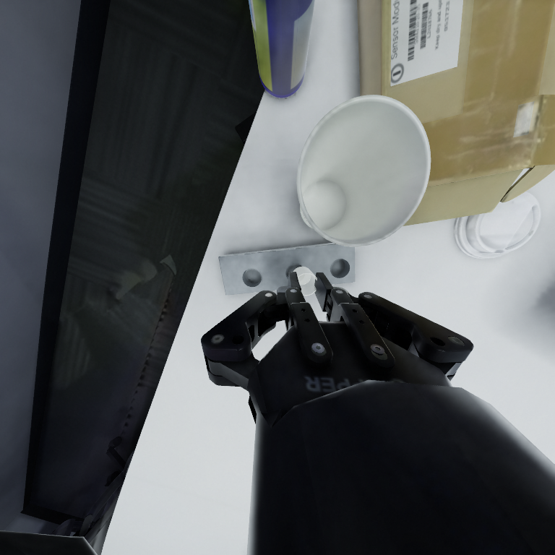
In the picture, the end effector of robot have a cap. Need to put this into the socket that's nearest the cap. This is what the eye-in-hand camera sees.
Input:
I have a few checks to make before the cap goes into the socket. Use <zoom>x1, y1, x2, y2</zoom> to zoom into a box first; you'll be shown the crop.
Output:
<zoom>240, 230, 340, 330</zoom>
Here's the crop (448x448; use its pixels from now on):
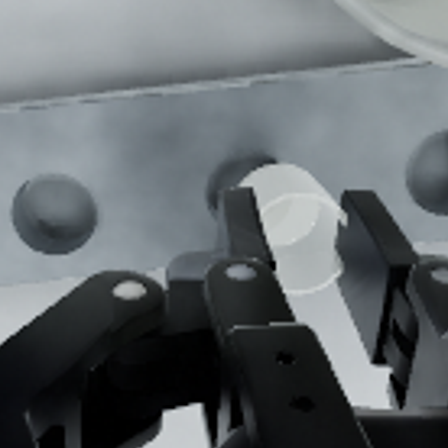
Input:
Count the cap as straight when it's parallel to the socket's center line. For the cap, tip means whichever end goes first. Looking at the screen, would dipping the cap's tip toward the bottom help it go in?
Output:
Yes
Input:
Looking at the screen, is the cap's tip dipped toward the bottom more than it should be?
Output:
No
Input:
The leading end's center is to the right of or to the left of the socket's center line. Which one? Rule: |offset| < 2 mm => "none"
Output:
Right
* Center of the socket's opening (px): (249, 194)
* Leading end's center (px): (277, 206)
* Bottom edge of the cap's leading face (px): (275, 248)
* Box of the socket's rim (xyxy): [205, 151, 293, 235]
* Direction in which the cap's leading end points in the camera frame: [-0.02, -0.30, 0.95]
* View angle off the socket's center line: 13°
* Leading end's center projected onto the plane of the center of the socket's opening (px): (266, 185)
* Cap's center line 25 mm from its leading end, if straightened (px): (290, 231)
